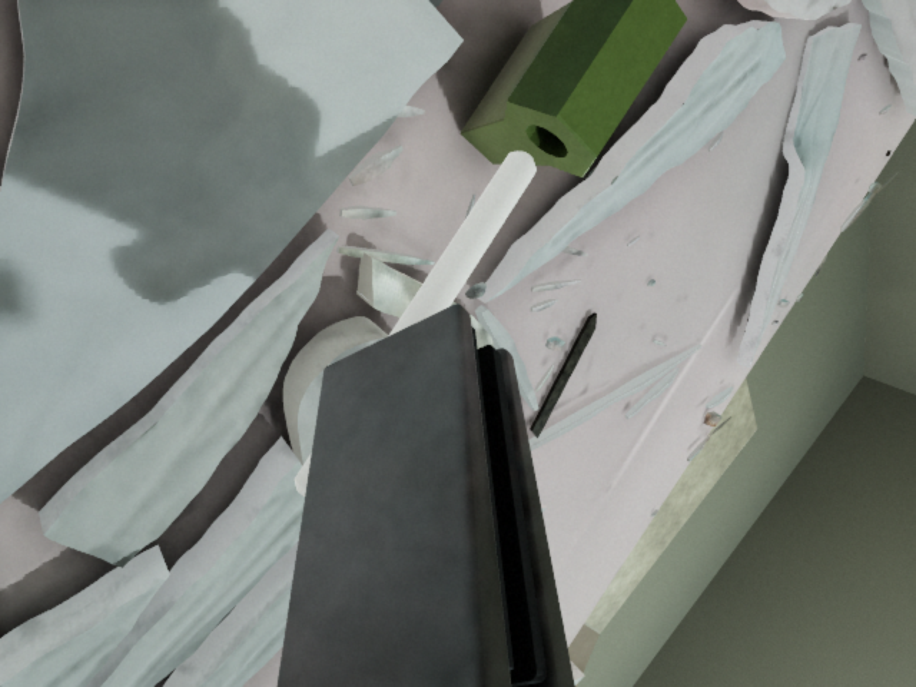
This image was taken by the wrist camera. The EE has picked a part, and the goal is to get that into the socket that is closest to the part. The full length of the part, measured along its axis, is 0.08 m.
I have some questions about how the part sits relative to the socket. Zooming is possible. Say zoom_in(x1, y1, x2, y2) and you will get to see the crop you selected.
zoom_in(430, 50, 680, 300)
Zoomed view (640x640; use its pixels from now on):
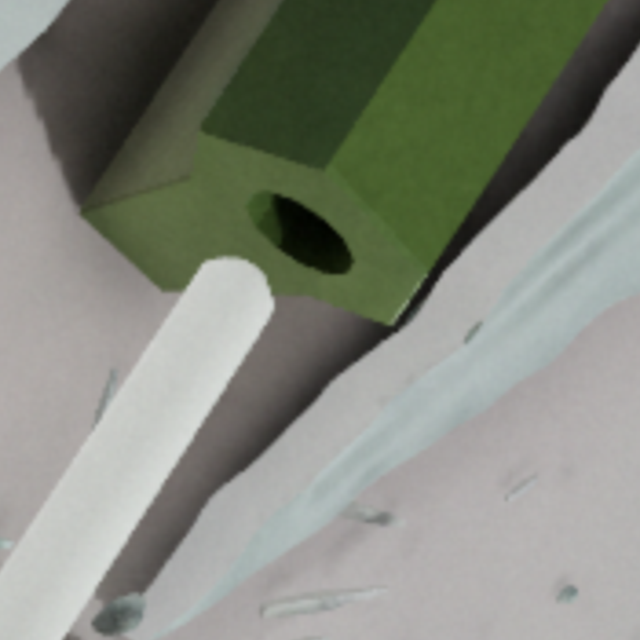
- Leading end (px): [246, 275]
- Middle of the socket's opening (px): [299, 233]
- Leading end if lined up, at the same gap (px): [253, 303]
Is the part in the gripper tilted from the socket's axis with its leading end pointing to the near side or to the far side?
Far side
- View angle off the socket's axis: 68°
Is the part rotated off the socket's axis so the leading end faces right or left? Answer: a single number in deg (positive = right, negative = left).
0
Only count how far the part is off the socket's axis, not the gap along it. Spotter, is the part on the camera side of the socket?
Yes
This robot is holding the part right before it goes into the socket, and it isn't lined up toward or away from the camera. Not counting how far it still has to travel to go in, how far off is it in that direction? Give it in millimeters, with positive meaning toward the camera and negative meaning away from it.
+4.5 mm
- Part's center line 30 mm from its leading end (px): [53, 572]
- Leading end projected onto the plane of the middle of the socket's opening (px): [294, 203]
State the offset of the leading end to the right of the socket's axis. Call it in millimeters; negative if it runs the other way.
-1.7
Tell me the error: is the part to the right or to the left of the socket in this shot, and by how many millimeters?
To the left, 1.7 millimeters
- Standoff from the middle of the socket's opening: 7.1 mm
